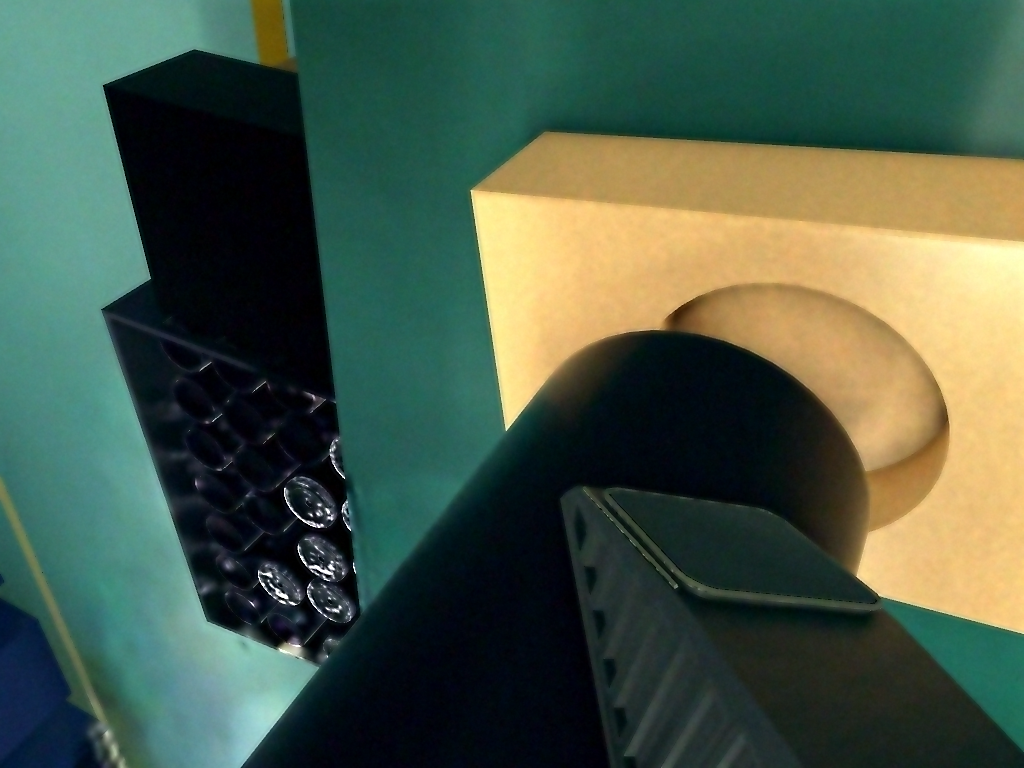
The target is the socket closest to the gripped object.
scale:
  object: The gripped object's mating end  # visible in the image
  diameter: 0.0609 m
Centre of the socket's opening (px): (780, 420)
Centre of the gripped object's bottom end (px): (689, 476)
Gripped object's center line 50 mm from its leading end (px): (575, 699)
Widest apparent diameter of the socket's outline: 323 px
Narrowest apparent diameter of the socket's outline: 245 px
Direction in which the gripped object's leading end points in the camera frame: [0.45, -0.54, 0.71]
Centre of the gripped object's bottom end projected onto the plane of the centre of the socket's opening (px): (741, 378)
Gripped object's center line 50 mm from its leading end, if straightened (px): (573, 696)
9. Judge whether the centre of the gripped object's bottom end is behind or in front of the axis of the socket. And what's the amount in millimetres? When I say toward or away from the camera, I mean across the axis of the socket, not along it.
In front, 6 mm
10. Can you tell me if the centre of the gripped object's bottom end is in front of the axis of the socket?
Yes
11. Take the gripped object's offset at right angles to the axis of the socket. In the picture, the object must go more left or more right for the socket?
More right
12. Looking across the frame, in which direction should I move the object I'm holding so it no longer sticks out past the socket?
To the right.
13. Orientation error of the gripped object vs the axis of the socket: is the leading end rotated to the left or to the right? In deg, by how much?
Left, 0.4°
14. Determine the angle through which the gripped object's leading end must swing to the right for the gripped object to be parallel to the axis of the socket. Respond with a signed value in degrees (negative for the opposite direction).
0.4
